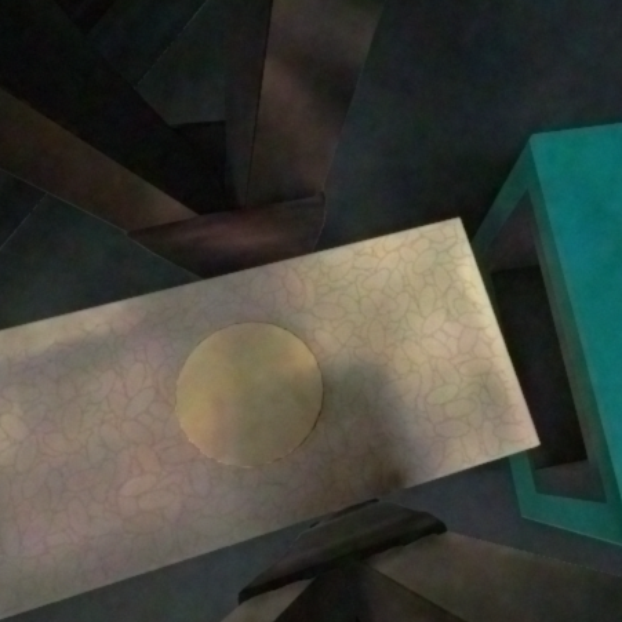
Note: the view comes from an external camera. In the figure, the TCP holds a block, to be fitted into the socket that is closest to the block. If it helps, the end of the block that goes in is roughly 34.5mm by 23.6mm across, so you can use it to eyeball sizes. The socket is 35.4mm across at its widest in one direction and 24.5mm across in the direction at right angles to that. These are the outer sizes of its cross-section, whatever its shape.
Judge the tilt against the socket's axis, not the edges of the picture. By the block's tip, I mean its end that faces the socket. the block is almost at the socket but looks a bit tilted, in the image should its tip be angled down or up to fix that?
its tip should be angled down.
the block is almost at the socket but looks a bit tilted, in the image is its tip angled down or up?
its tip is angled up.
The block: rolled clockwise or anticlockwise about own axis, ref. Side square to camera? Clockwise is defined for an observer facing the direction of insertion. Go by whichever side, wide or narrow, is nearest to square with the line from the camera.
anticlockwise
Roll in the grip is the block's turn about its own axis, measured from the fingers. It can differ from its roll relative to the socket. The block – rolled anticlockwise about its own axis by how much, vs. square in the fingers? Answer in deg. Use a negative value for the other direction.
1
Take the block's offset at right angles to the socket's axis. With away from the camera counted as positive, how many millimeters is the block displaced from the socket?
2 mm
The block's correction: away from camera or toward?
Toward the camera.
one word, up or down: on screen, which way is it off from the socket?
up
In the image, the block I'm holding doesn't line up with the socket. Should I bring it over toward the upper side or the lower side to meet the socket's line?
lower
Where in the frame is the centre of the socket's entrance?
(532, 355)
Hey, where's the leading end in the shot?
(480, 343)
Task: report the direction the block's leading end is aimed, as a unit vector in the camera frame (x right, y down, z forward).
[0.95, -0.26, 0.17]
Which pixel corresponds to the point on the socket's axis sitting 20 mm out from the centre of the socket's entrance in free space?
(407, 377)
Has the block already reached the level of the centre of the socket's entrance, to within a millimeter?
no
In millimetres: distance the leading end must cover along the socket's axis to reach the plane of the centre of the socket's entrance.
7 mm
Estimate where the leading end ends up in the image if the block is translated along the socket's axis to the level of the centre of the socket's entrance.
(523, 336)
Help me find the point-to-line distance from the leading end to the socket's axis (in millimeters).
4 mm
